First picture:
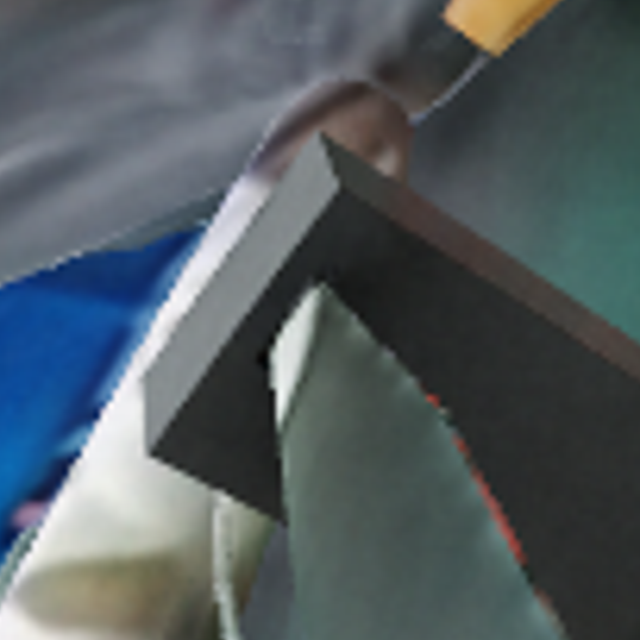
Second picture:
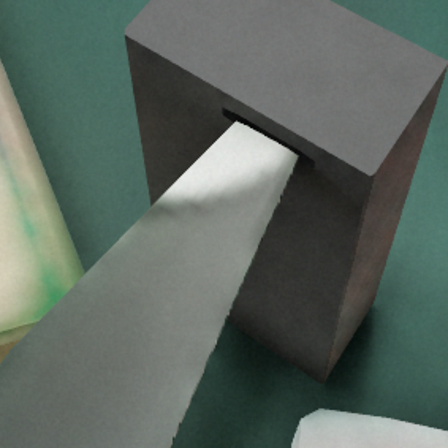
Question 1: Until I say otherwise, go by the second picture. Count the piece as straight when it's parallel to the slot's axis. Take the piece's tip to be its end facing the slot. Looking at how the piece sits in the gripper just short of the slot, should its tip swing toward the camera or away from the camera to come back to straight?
Its tip should swing 2° away from the camera.

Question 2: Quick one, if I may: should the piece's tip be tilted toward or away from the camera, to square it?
Away

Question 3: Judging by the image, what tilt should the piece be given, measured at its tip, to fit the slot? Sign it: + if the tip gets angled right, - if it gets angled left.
4°

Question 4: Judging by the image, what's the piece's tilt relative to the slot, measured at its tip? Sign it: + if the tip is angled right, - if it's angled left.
-4°
